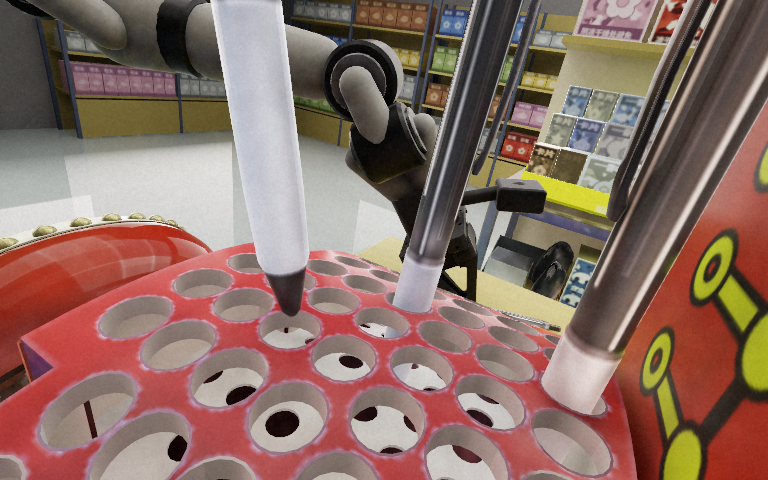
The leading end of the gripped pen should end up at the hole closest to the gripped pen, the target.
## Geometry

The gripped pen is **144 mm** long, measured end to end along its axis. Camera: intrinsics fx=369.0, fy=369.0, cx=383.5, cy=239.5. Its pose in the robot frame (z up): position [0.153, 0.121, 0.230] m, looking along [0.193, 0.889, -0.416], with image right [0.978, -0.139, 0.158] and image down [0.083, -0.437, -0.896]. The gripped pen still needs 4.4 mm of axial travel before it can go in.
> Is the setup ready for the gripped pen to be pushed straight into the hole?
No. Tilt the gripped pen's top 10.1° to the right and 4.0° toward the viewer, pivoting on its leading end. Then guide it straight in.

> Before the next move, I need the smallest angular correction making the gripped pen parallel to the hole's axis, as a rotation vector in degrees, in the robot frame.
[4, 10, 0]

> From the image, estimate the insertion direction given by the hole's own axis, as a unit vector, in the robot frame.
[0.00, 0.00, -1.00]

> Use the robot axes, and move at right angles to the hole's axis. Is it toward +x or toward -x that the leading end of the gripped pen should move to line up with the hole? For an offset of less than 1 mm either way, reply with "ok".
ok

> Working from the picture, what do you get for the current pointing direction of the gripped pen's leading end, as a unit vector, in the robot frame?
[0.18, -0.06, -0.98]
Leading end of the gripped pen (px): [292, 313]
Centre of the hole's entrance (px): [291, 329]
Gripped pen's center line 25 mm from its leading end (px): [276, 202]
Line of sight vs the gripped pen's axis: 57.5°
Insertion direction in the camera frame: [-0.16, 0.90, 0.42]
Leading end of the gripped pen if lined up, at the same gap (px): [292, 312]
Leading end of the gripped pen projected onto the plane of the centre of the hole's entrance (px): [291, 329]
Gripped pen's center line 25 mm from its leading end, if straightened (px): [299, 206]
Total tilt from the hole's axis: 10.8°
